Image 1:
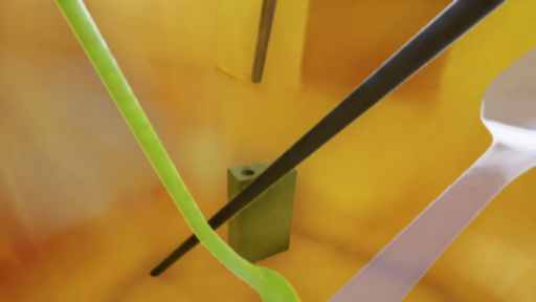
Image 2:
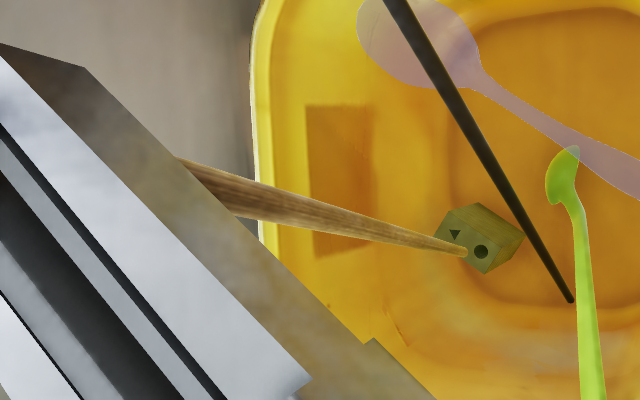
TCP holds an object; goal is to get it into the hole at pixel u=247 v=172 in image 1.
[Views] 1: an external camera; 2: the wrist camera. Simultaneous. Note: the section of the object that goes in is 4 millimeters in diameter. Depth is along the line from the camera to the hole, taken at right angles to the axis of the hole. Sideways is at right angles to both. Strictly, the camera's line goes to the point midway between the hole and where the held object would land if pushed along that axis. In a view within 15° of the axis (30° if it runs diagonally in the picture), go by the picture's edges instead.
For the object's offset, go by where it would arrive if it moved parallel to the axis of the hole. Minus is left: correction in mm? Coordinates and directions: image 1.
-1.8 mm
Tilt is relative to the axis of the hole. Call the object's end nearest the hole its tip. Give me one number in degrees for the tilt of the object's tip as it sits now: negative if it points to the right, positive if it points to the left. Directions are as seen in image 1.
+8°
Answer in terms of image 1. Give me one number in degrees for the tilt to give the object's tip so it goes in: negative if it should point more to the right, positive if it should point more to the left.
-8°
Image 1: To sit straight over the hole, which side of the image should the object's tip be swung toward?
Right
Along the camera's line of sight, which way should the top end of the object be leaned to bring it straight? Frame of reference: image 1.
Away from the camera
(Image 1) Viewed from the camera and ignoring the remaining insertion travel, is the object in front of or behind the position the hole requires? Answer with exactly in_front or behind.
in_front
